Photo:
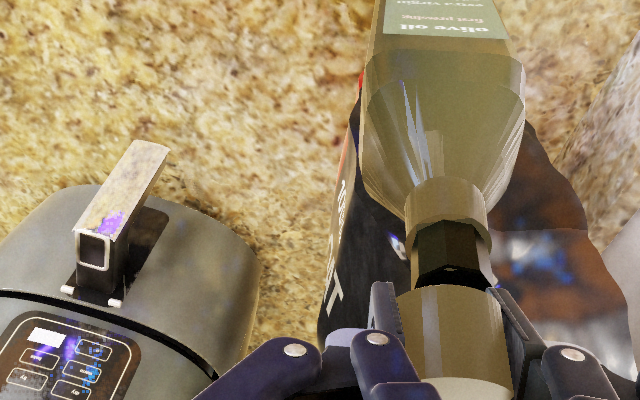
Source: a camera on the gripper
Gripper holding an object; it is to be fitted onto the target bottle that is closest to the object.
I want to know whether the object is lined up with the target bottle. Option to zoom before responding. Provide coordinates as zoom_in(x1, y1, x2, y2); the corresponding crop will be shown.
zoom_in(300, 90, 610, 400)
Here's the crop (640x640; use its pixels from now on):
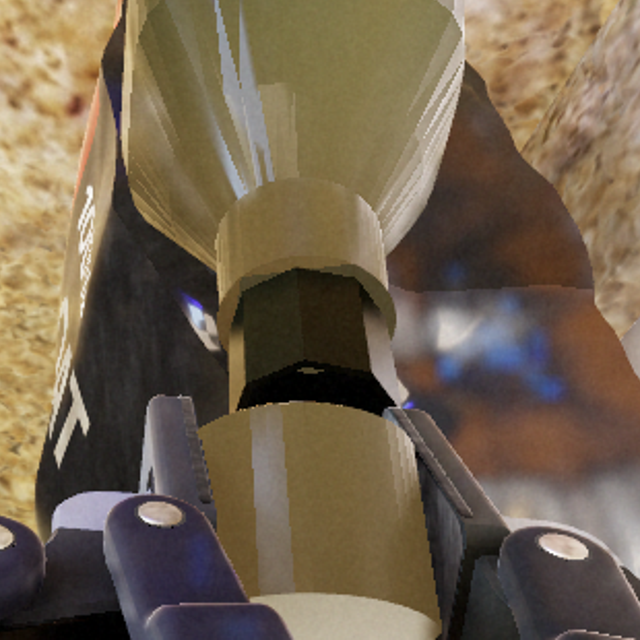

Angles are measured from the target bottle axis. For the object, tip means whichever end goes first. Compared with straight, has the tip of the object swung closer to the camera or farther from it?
closer

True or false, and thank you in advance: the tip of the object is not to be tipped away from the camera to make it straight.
False

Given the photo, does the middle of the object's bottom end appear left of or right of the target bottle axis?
left

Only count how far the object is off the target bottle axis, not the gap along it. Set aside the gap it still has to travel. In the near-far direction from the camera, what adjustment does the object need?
Move it farther from the camera.

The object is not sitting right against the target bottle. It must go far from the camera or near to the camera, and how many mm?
Far from the camera, by 10 mm.

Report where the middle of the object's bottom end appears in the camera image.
(295, 456)

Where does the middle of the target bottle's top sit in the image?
(315, 421)

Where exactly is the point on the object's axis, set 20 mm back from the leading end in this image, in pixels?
(306, 596)

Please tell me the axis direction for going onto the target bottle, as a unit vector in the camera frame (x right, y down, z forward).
[0.13, -0.60, 0.79]

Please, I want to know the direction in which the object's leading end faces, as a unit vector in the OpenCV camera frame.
[0.08, -0.78, 0.63]

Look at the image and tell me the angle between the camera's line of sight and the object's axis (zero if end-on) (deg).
63°

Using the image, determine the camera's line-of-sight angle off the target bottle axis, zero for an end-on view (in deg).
47°

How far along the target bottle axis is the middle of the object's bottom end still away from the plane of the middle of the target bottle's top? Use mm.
16 mm

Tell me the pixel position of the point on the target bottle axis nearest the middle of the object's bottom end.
(322, 501)

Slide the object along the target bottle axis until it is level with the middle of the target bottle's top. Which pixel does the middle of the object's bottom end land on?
(289, 377)

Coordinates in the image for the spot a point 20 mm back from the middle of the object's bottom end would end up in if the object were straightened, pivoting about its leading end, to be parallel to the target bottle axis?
(304, 577)

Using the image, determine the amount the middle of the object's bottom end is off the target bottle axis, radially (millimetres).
10 mm
